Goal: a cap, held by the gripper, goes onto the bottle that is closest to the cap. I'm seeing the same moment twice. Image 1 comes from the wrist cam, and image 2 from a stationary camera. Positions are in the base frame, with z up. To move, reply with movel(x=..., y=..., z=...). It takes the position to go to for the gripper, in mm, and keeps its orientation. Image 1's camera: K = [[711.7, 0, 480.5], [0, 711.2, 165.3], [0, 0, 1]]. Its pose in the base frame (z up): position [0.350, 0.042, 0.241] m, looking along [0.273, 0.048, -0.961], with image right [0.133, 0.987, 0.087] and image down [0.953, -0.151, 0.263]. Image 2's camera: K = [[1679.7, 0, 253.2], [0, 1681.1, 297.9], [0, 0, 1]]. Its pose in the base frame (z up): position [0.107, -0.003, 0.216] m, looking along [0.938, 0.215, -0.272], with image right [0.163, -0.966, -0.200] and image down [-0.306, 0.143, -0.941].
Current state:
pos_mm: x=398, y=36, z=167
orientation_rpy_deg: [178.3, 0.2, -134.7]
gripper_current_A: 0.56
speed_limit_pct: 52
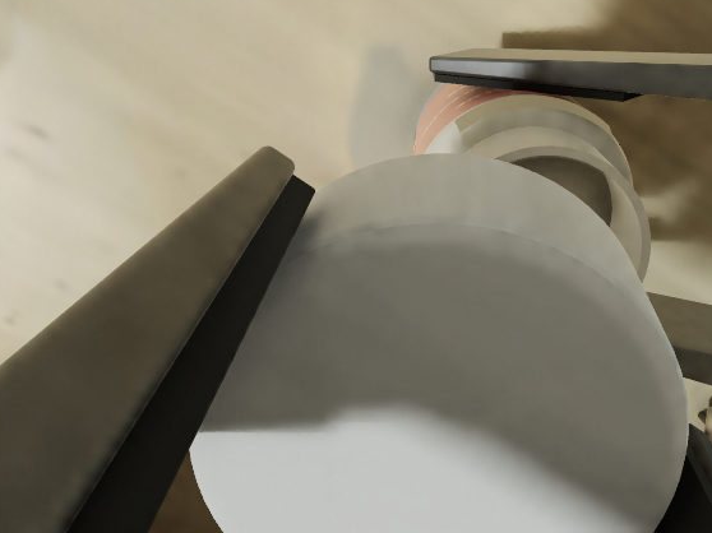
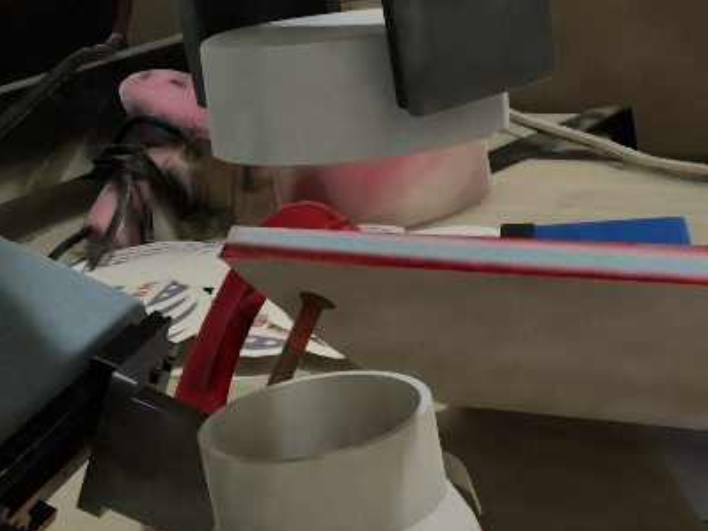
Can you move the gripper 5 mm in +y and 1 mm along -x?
movel(x=397, y=41, z=167)
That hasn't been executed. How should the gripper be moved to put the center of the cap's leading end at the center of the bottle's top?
movel(x=412, y=57, z=112)
